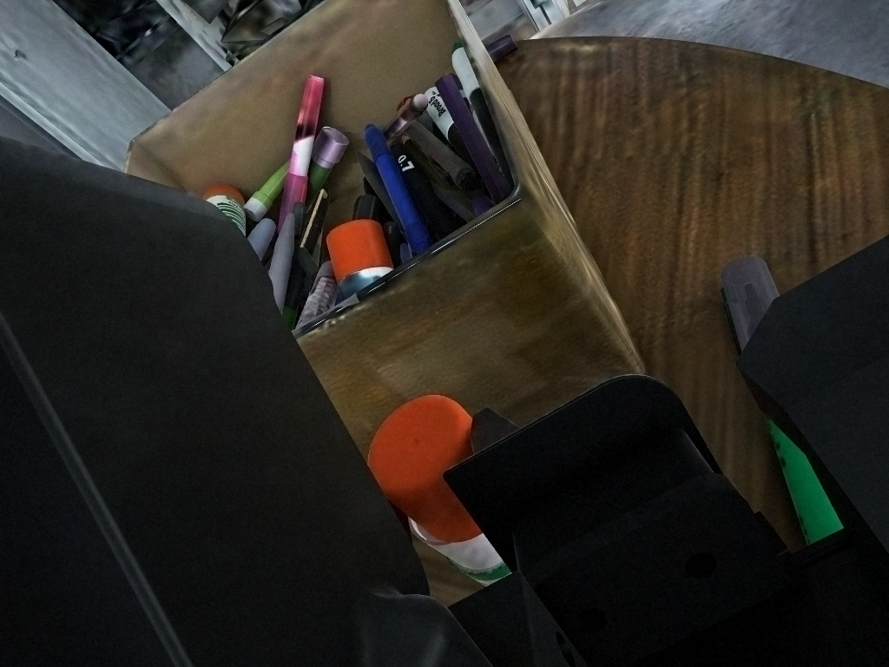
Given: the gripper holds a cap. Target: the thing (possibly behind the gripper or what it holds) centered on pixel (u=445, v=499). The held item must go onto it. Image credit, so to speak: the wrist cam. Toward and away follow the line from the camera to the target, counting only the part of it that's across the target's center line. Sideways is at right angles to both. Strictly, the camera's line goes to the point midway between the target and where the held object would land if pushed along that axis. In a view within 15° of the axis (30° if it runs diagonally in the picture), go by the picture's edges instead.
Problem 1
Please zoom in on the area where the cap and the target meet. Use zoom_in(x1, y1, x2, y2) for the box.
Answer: zoom_in(380, 410, 590, 620)
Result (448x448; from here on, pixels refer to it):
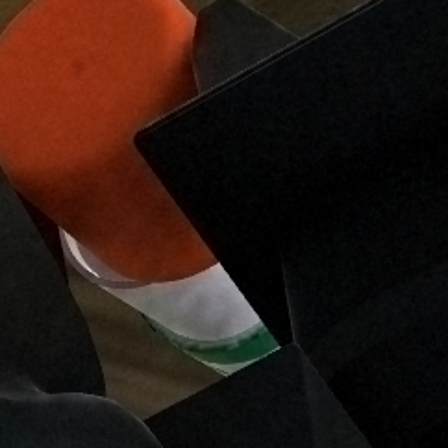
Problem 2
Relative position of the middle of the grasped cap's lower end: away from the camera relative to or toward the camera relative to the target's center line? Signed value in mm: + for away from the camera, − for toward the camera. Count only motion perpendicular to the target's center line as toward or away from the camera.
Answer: -6
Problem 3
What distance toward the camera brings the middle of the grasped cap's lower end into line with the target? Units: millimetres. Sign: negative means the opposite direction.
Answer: -6
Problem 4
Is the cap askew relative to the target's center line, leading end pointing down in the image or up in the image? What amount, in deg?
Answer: Down, 4°
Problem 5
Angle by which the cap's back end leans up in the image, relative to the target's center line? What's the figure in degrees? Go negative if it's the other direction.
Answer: 4
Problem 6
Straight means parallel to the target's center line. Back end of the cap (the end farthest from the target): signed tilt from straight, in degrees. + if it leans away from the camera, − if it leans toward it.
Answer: 3°
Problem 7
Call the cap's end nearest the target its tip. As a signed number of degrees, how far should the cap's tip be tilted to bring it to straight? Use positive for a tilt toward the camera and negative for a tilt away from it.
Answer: -3°
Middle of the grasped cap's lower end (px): (180, 172)
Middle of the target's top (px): (139, 190)
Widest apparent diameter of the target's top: 203 px
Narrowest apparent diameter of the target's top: 157 px
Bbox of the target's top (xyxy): [55, 97, 227, 289]
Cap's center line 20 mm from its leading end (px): (88, 84)
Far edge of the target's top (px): (78, 144)
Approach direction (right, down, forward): [0.51, 0.52, 0.68]
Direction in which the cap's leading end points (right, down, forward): [0.49, 0.59, 0.64]
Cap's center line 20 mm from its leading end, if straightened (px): (84, 99)
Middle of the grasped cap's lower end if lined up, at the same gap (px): (125, 180)
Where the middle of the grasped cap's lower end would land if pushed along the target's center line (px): (194, 182)
